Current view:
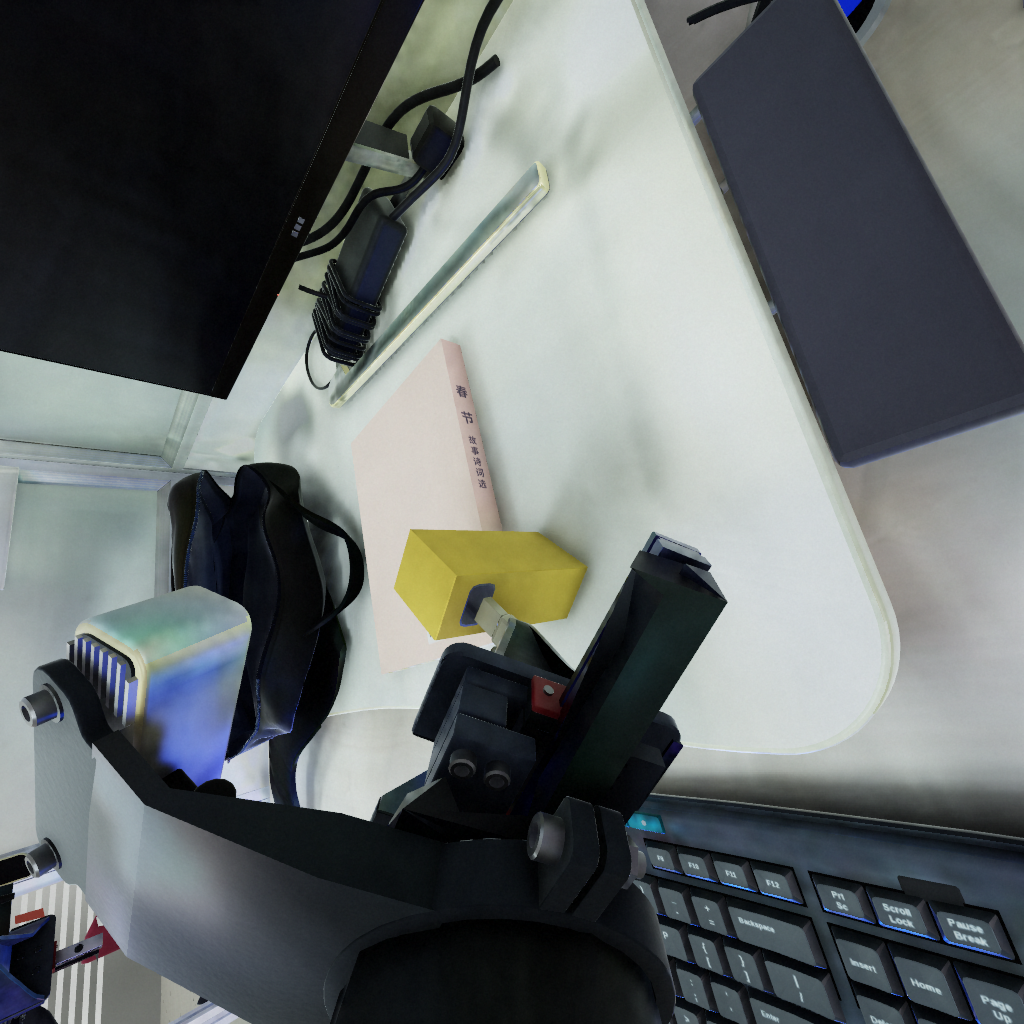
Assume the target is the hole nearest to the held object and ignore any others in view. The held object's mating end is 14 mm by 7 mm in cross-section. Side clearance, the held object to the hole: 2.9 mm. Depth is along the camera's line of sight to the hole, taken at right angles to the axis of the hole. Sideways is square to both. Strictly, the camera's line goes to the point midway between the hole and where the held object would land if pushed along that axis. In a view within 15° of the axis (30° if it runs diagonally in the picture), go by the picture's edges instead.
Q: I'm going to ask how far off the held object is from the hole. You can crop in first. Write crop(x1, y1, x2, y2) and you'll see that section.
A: crop(430, 560, 530, 660)
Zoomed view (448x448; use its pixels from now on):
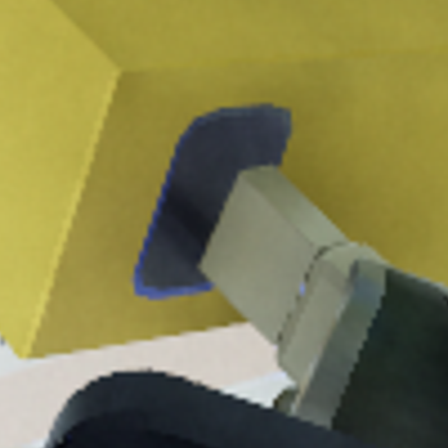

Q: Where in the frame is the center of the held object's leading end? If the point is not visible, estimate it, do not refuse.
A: (233, 215)

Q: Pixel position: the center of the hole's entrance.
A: (213, 202)

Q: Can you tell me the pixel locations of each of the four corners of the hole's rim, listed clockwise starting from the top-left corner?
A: (190, 119), (294, 110), (234, 279), (131, 295)

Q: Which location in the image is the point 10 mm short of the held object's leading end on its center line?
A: (299, 281)

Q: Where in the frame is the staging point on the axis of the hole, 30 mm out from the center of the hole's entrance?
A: (400, 393)

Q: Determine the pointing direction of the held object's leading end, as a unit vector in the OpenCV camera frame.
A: [-0.65, -0.50, 0.57]

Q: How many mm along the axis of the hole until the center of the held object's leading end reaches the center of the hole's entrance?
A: 3 mm

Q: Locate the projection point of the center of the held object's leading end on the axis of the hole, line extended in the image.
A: (229, 218)

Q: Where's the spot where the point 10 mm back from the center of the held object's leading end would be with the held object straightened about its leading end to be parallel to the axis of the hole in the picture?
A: (292, 275)

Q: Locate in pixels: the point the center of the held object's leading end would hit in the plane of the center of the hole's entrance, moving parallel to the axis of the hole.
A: (217, 198)

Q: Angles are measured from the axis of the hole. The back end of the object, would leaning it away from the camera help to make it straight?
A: No

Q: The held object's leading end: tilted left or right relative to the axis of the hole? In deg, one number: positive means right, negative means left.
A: 0
